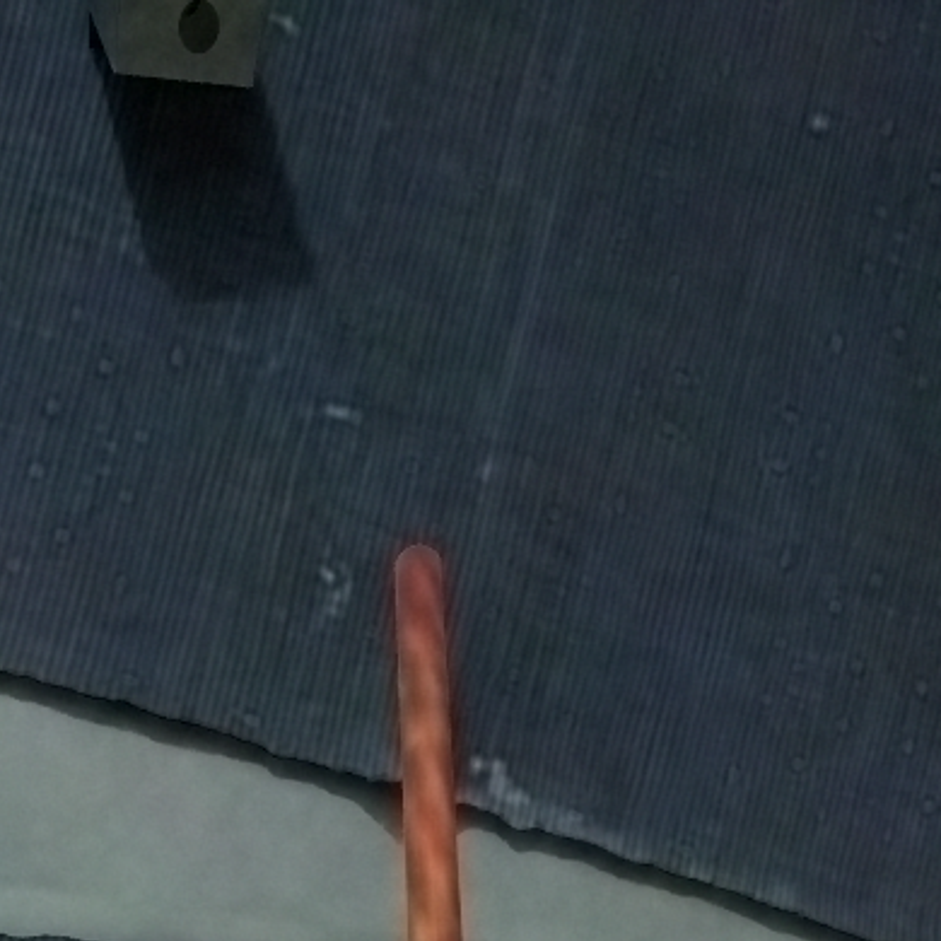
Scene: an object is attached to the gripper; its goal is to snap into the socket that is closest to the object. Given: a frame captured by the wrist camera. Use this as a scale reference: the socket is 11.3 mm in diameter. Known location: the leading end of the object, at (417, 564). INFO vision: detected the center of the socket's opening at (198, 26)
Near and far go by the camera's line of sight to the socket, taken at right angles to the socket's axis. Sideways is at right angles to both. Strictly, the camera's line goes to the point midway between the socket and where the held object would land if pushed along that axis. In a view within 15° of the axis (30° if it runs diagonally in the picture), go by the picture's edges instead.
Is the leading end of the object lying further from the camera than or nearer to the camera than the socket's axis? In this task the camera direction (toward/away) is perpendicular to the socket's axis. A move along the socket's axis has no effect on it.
Nearer
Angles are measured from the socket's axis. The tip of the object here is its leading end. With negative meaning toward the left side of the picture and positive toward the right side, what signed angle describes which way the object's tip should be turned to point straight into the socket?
-13.6°
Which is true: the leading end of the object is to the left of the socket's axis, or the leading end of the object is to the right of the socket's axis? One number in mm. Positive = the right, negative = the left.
-5.6
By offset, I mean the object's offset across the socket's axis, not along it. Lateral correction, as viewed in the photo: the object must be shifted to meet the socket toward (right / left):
Right
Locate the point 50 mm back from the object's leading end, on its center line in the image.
(426, 761)
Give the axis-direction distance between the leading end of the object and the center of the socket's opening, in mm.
228.3 mm
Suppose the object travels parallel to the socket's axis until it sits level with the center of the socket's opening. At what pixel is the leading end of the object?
(172, 22)
